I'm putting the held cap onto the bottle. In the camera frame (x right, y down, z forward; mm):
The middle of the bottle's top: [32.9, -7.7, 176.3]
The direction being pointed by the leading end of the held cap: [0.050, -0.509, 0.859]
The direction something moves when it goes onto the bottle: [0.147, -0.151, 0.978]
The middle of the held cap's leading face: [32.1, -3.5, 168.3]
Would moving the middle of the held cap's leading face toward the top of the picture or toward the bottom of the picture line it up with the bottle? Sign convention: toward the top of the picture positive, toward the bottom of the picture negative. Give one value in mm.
3.0
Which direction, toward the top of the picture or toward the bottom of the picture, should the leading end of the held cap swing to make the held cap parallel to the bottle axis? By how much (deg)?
22° down
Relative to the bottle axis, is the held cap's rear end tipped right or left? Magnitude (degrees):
5° right
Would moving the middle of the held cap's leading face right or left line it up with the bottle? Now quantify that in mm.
0.5 mm left
